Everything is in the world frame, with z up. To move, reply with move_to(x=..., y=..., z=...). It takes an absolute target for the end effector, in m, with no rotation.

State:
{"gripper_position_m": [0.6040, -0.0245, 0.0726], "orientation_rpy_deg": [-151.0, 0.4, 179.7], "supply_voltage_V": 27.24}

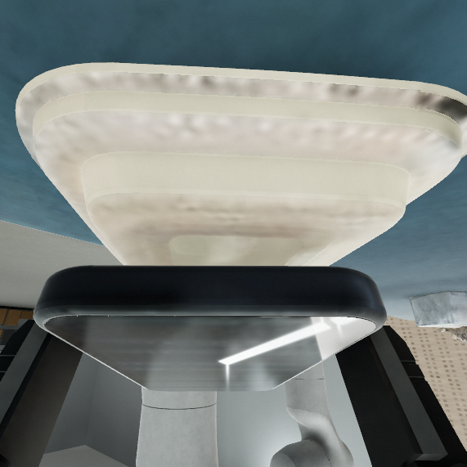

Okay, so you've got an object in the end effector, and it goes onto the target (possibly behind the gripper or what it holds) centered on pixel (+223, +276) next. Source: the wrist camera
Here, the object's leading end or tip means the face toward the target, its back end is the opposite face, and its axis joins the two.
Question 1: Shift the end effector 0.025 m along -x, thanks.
move_to(x=0.5790, y=-0.0245, z=0.0726)
